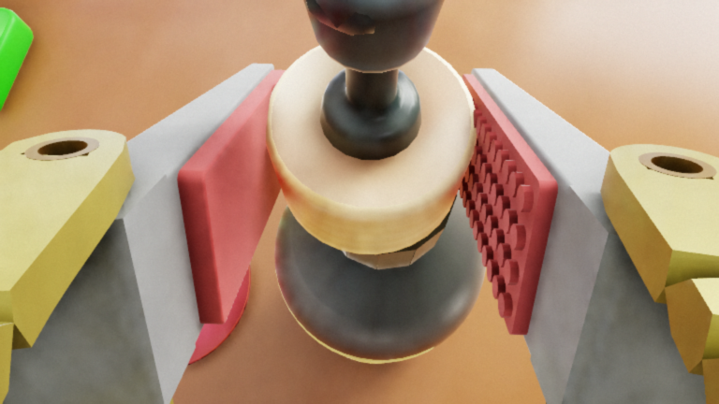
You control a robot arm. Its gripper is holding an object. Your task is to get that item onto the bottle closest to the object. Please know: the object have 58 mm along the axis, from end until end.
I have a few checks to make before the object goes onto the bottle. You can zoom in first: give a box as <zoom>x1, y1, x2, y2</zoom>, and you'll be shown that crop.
<zoom>120, 0, 480, 360</zoom>
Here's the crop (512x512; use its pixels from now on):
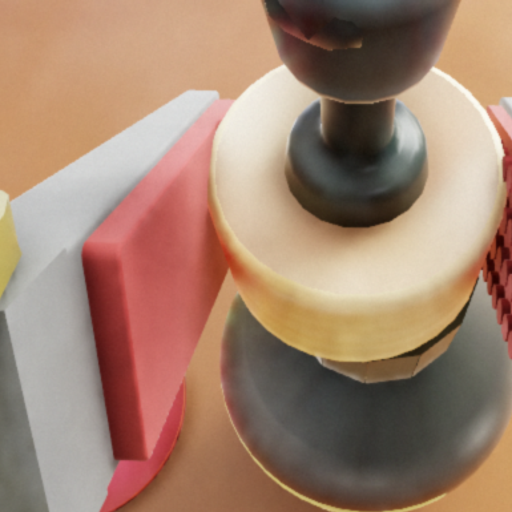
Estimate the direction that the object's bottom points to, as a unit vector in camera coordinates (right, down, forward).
[0.01, 0.39, 0.92]
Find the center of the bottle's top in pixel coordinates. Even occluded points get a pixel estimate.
(379, 265)
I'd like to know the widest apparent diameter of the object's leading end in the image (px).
248 px
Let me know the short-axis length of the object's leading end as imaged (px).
222 px
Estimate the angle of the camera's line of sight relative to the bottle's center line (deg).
20 degrees
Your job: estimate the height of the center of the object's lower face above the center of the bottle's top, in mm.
8.4 mm
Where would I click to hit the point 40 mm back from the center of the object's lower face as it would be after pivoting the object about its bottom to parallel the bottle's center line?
(357, 92)
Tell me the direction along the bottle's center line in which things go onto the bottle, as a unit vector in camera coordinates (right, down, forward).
[0.01, 0.31, 0.95]
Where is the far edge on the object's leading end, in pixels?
(362, 141)
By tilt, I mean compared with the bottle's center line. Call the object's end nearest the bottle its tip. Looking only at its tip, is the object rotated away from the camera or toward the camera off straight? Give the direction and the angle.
Toward the camera, 5°
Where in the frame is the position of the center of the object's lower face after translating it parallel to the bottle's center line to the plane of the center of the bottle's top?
(354, 264)
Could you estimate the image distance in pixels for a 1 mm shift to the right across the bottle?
6.2
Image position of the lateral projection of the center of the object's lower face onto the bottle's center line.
(381, 246)
